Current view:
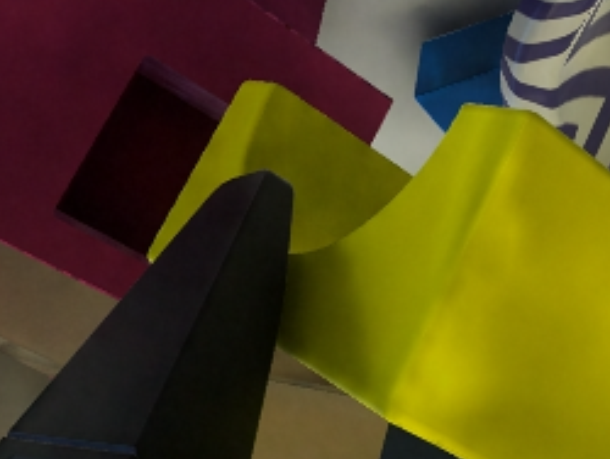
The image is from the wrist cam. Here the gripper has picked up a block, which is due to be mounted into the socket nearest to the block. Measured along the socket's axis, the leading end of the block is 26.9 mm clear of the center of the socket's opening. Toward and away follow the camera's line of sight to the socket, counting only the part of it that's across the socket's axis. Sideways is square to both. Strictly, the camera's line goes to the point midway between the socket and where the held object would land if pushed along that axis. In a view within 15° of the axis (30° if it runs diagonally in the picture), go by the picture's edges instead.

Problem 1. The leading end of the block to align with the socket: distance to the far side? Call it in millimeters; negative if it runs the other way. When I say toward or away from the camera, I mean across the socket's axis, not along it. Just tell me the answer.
-5.2
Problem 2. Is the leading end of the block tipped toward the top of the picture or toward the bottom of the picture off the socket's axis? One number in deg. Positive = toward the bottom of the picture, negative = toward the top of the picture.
0
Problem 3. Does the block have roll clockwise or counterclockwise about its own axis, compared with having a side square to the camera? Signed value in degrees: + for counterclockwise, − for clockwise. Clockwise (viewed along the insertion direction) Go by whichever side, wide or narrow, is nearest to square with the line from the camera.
-9
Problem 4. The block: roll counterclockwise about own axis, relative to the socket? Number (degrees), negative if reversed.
-1
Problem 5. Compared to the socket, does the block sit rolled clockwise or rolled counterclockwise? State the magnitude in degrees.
clockwise, 1°
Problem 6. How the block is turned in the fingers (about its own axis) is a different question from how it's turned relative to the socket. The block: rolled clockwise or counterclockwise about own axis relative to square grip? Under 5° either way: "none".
none
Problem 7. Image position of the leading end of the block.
(274, 213)
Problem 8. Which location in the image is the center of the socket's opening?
(177, 177)
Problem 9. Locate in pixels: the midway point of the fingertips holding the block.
(386, 254)
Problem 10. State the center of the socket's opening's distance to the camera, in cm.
15.8 cm
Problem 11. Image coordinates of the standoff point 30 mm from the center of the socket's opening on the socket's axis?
(252, 207)
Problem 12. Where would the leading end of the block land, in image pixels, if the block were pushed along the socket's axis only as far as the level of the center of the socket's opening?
(204, 185)
